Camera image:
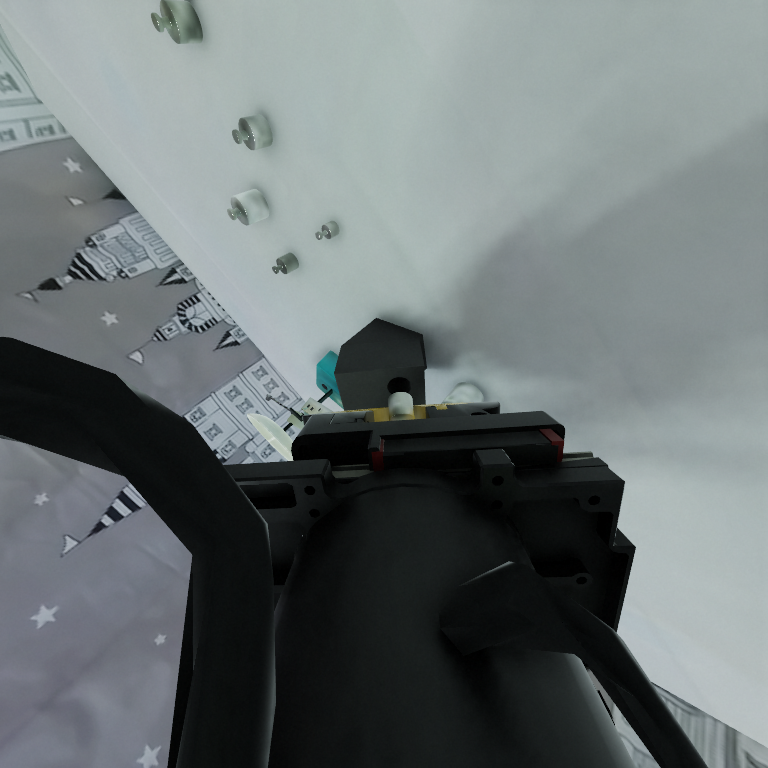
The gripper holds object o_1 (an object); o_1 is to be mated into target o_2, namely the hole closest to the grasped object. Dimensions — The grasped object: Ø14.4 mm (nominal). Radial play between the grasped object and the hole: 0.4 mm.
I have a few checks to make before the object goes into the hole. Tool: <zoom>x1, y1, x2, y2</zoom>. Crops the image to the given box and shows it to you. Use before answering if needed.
<zoom>340, 330, 440, 430</zoom>
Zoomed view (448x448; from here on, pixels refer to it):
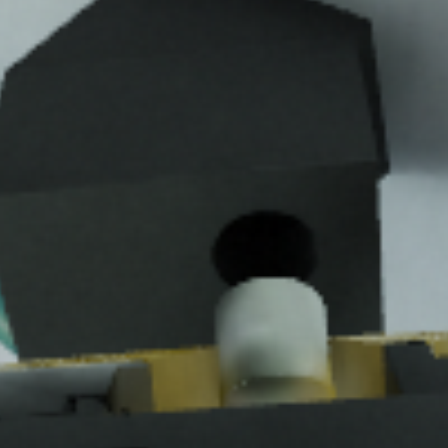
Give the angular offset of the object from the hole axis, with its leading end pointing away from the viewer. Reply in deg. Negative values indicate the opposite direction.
-14
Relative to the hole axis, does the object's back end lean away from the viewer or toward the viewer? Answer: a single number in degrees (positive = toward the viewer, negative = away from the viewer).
-14
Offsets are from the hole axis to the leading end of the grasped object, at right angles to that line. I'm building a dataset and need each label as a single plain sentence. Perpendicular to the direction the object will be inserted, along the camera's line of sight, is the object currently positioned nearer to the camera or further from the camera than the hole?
It is positioned nearer to the camera.
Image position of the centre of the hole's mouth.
[265, 254]
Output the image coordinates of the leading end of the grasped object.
[268, 307]
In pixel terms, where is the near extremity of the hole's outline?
[263, 211]
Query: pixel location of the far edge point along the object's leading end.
[270, 338]
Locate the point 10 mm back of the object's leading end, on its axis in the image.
[274, 372]
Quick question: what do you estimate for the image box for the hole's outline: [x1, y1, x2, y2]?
[211, 211, 319, 296]
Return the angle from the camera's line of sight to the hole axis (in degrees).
38°
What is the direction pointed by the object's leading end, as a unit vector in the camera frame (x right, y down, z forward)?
[-0.03, -0.78, 0.63]
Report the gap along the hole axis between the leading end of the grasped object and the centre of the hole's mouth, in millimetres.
13 mm
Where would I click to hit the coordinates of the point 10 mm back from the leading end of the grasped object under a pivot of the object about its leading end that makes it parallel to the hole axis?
[271, 359]
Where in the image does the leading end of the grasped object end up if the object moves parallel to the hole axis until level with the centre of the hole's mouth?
[265, 245]
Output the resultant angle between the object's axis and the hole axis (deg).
14°
